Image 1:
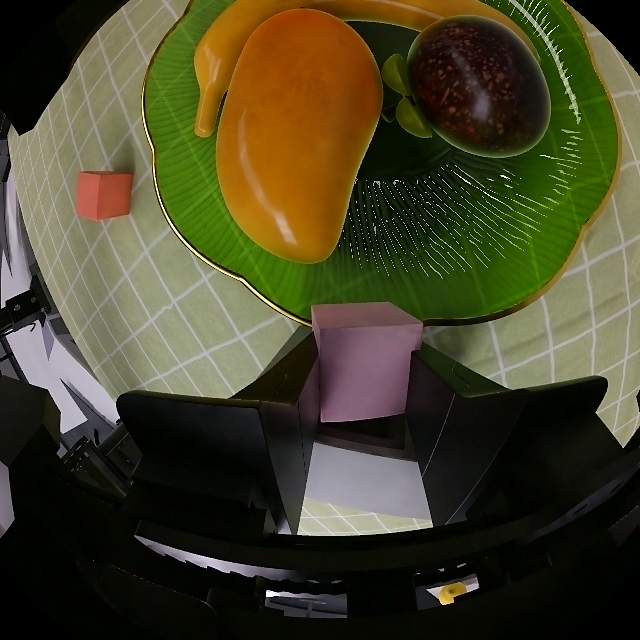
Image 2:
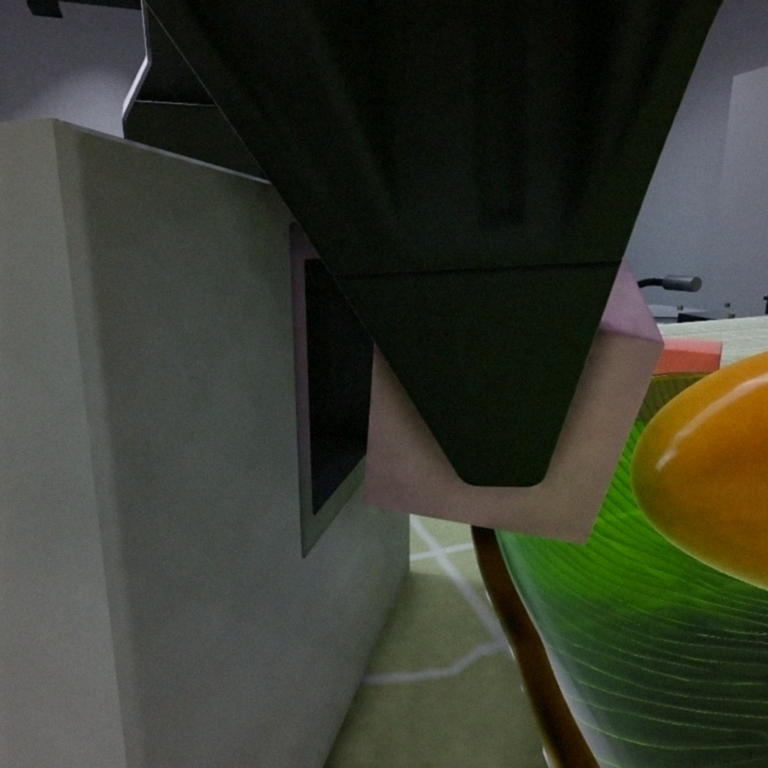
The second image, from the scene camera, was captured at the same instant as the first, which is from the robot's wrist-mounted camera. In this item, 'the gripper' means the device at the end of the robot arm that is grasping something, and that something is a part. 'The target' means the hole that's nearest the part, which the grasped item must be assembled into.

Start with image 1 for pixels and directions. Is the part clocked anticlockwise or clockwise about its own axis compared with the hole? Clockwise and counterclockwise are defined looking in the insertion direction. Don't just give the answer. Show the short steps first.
Across its leading end, its midline runs from (316, 398) to (397, 391)
Matched to the hole, that would run from (318, 391) to (399, 398)
So it's rolled about 20° anticlockwise
Answer: Anticlockwise
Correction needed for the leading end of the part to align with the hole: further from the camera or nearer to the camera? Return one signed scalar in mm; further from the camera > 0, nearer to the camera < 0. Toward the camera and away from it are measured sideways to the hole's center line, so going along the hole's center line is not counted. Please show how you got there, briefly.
Image 1: leading end at (358, 395), hole at (356, 401)
Image 2: leading end at (384, 353), hole at (349, 370)
Let g be the gap along the axis, d the offset away from image 1's camera, and s the offset to the right in image 1
s ≈ 0.3 mm
In image 1 it looks 2.7 mm out along the axis: 0.76 g + 0.65 d = 2.7
In image 2 it looks -2.9 mm across the axis (down is positive): 0.97 d + 0.23 s = -2.9
Solving: g = 6.2 mm, d = -3.1 mm
Answer: 3.1
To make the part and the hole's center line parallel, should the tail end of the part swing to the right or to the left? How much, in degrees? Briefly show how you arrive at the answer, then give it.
Leading end at (358, 395)
30 mm back along its center line: (360, 322)
If it were straight, that would be at (369, 327)
The difference has a component of 10.4 px to the left
At about 2.83 px/mm, that's 10.4 / 2.83 = 3.7 mm
Its tail end leans asin(3.7 / 30) = 7° that way, so its leading end points to the right
Answer: Right, 7 deg
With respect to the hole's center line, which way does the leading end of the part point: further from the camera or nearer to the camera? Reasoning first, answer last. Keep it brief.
Leading end at (358, 395)
30 mm back along its center line: (360, 322)
If it were straight, that would be at (369, 327)
The difference has a component of 5.0 px further from the camera
At about 1.19 px/mm, that's 5.0 / 1.19 = 4.2 mm
Its tail end leans asin(4.2 / 30) = 8° that way, so its leading end points nearer to the camera
Answer: Nearer
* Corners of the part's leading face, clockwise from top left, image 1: (314, 378), (385, 373), (412, 414), (320, 424)
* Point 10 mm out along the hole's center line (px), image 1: (359, 383)
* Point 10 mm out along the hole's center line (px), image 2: (409, 373)
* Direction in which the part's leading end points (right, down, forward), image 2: [-0.98, -0.15, 0.10]
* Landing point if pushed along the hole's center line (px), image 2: (348, 352)
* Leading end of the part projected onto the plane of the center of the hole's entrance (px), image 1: (356, 406)
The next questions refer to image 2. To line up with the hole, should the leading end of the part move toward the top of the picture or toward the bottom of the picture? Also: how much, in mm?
Down, 2.9 mm
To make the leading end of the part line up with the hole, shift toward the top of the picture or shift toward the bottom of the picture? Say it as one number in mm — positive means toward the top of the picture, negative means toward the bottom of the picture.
-2.9
